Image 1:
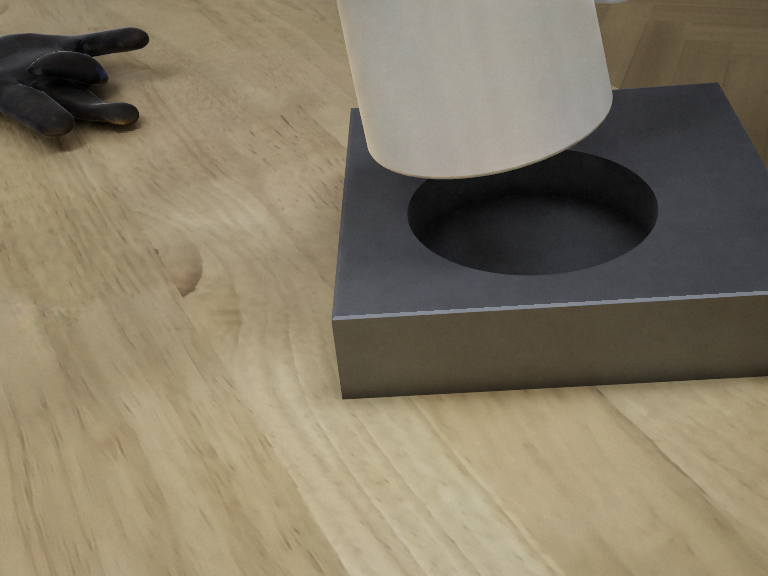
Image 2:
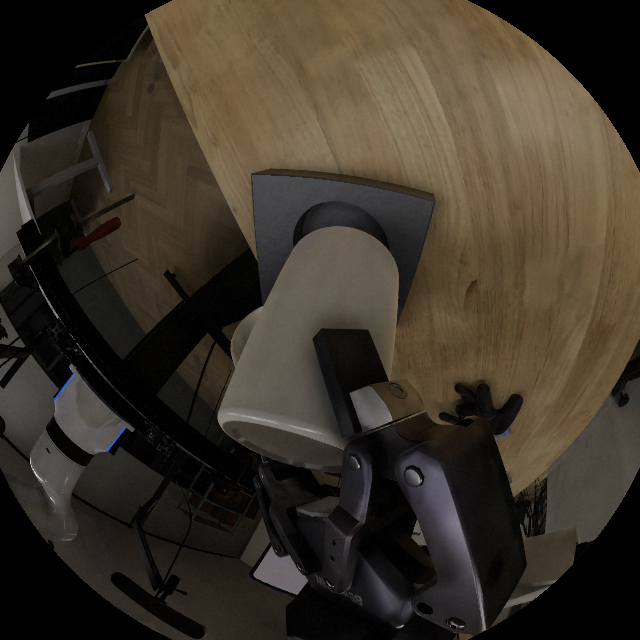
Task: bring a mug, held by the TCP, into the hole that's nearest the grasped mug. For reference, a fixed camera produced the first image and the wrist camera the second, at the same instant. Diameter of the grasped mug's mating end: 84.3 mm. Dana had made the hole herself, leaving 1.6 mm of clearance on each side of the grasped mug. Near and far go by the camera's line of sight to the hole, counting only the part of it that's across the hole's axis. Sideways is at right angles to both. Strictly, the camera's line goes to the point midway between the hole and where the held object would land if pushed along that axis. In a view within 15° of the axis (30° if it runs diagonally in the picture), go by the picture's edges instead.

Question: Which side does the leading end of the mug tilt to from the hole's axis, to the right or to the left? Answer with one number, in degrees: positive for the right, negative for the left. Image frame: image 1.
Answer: 9
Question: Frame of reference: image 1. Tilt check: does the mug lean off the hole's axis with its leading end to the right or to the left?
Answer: Right
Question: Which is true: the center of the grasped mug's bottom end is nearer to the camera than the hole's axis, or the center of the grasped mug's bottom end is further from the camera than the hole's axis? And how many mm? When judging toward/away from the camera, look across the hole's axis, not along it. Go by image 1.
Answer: Further, 4.3 mm
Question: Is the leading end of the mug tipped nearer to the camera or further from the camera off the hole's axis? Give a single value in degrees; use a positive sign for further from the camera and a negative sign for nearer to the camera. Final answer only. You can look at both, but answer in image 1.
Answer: -1
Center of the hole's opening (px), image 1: (530, 206)
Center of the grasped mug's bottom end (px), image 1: (488, 119)
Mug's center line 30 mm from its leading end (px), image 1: (471, 37)
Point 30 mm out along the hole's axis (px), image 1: (530, 129)
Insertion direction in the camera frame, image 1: [0.08, 0.82, 0.57]
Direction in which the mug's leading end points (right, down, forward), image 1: [0.23, 0.82, 0.53]
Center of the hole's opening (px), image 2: (338, 250)
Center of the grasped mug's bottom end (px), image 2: (342, 277)
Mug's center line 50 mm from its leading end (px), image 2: (329, 323)
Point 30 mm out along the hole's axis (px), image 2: (326, 265)
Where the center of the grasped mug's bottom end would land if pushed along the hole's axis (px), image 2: (353, 259)
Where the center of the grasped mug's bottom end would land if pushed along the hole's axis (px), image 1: (490, 201)
